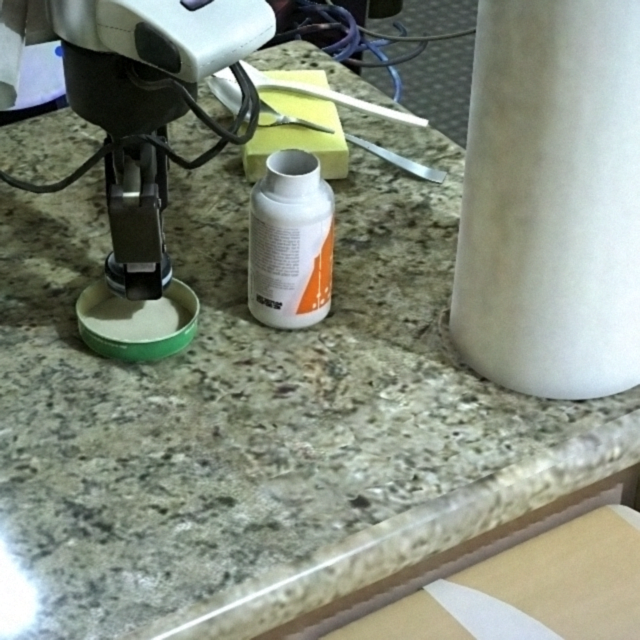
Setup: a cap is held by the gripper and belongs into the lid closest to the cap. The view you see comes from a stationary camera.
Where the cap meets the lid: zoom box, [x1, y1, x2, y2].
[20, 140, 270, 390]
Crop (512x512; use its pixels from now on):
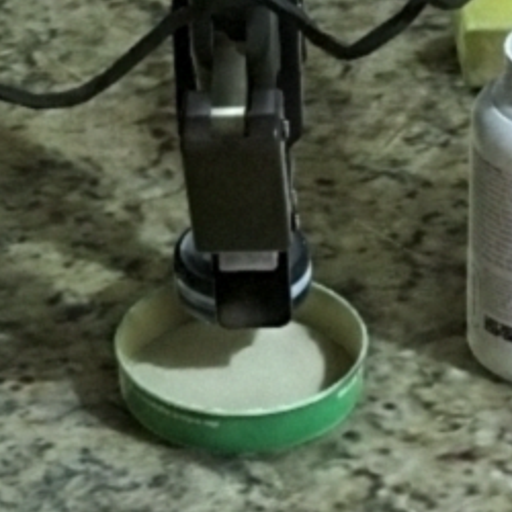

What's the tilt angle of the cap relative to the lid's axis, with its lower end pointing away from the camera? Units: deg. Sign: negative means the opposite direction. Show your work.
If it were straight, the cap would be seen about 56° from end-on
It's seen about 52° from end-on
Its tail end leans 56 - 52 = 4° toward the camera, so its lower end points away from the camera
Final answer: 4

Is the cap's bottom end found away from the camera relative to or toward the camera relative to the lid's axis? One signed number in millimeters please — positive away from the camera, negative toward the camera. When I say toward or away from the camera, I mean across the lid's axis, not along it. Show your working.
Lower end at (243, 286), lid at (241, 339)
Gap along the axis ≈ 3.7 mm
Pushed straight in, it lands at (243, 296)
Its miss has a component of 42.6 px away from the camera
Scale that way ≈ 1.91 px/mm
Offset = 42.6 / 1.91 = 22.3 mm
Final answer: 22.3
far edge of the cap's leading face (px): (242, 245)
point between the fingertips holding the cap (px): (258, 277)
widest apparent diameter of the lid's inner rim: 243 px
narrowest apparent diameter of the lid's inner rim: 136 px
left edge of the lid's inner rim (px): (119, 341)
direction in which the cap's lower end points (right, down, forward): [-0.01, 0.78, 0.63]
